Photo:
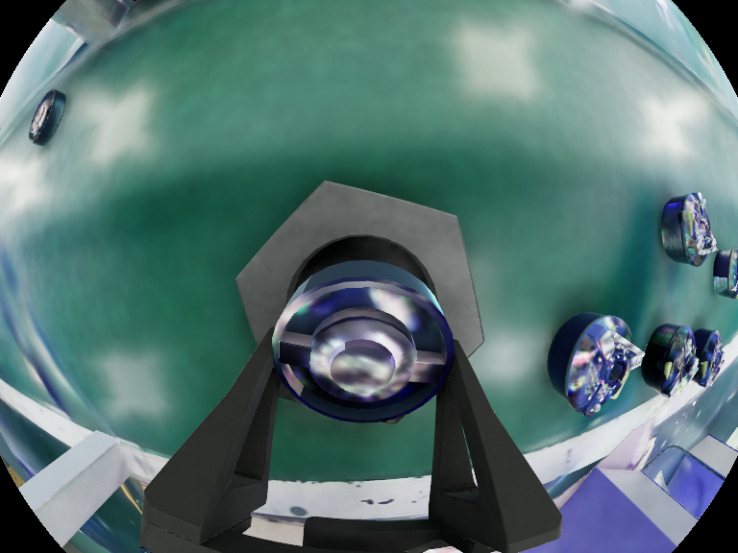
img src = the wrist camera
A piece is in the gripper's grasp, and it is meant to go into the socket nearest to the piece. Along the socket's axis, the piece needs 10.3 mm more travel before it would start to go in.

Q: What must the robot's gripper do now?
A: Tilt the piece's rear end 16° up in the image, pivoting on its leading end. Move the piece 7 mm up in the image. Then push it straight in.
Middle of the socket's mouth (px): (361, 313)
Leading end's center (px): (363, 336)
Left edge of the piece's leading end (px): (285, 333)
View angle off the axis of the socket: 12°
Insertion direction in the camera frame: [-0.02, -0.08, 1.00]
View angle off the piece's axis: 33°
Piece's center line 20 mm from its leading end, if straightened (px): (363, 353)
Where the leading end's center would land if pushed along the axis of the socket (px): (363, 329)
